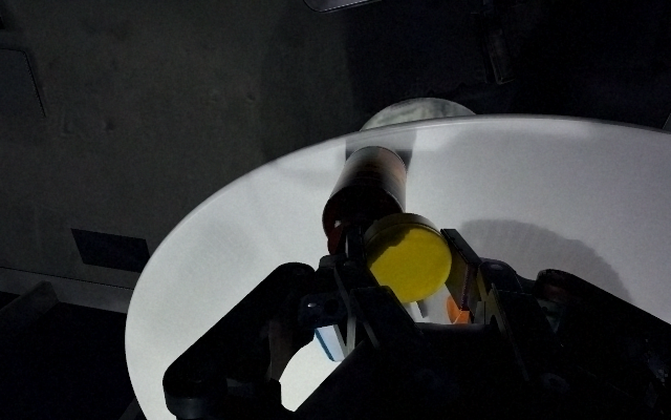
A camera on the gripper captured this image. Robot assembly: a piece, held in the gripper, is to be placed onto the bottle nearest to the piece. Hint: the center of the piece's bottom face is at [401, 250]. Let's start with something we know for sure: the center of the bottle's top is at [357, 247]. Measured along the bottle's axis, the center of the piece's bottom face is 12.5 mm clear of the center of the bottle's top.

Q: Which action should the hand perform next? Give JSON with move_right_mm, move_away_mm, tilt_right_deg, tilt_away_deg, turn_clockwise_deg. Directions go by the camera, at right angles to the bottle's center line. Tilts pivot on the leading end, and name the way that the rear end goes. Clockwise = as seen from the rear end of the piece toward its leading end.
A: {"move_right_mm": -21.8, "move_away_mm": 11.1, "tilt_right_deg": -10, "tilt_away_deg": 4, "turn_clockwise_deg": 0}

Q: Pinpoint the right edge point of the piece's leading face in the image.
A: [442, 253]

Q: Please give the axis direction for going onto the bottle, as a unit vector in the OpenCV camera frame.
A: [0.19, -0.46, 0.87]

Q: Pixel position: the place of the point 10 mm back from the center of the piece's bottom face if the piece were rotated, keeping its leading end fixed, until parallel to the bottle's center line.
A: [400, 263]

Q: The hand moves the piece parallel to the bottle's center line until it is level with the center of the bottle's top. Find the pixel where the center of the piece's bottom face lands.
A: [401, 236]

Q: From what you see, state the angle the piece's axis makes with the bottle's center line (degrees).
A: 11°
